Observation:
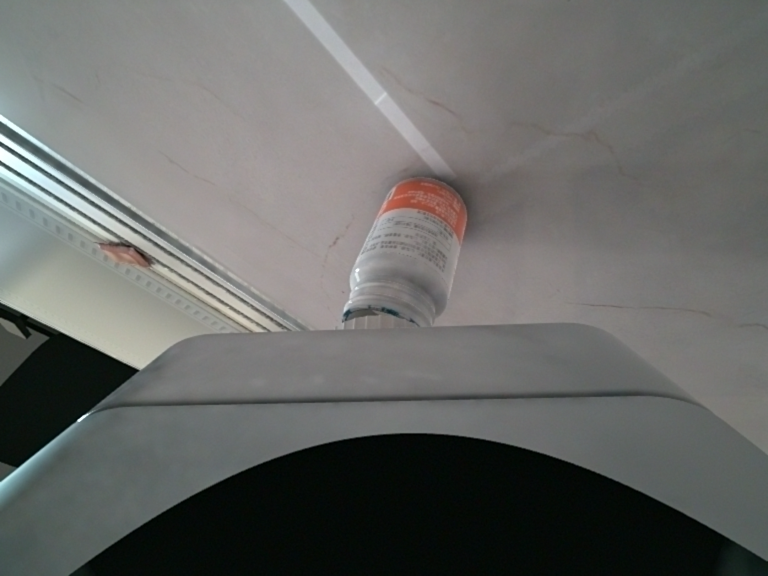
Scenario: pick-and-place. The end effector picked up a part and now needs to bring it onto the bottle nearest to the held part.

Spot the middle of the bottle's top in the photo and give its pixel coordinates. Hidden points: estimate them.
(383, 333)

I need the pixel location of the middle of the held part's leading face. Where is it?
(378, 350)

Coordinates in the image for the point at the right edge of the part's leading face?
(431, 356)

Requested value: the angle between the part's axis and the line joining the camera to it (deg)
55

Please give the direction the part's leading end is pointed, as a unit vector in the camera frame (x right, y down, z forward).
[0.01, -0.71, 0.70]

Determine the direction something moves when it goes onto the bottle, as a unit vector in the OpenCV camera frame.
[0.29, -0.77, 0.57]

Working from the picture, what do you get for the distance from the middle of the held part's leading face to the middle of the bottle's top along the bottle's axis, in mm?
8.1

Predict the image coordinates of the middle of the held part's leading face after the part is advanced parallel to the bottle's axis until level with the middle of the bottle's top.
(384, 332)

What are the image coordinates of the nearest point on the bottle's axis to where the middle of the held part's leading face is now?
(377, 351)

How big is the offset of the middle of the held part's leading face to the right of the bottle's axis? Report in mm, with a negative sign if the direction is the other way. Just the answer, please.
+0.4

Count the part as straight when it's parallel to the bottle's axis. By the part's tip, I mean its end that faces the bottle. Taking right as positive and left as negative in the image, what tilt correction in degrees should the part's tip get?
15°

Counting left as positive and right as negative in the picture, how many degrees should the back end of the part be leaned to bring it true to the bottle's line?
15°

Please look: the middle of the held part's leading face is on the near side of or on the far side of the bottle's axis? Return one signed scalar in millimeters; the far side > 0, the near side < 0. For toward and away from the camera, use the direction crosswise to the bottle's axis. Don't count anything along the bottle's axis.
-1.6

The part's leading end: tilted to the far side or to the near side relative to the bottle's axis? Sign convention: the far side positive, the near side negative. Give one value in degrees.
+11

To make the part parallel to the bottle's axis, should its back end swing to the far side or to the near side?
Far side

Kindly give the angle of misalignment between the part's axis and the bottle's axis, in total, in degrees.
18
